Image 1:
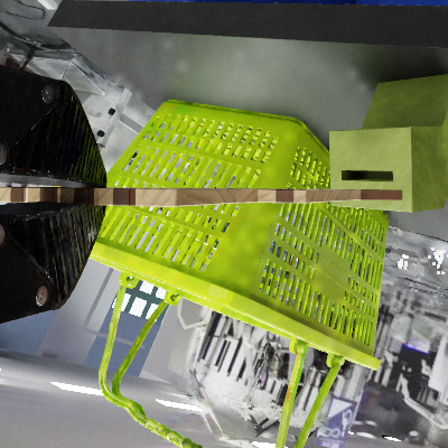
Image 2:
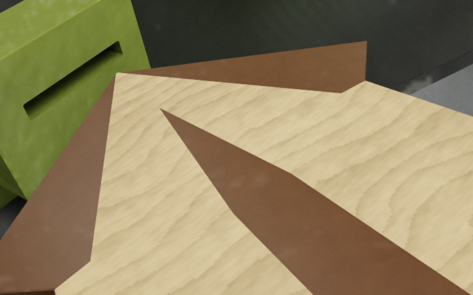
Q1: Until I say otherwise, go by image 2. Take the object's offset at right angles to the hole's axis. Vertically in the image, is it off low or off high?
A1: High
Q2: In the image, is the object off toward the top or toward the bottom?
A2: Top
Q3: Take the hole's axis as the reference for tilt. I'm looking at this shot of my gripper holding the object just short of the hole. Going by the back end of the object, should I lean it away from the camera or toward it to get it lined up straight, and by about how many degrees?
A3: Away from the camera, 8°
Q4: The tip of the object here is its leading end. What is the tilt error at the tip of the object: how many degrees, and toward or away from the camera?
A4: 8° away from the camera
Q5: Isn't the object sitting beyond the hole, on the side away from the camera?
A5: No
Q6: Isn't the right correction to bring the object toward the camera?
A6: No
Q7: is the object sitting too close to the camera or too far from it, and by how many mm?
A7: too close to the camera, 8.4 mm
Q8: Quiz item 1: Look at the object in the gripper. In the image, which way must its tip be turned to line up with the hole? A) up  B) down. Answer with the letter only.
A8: B
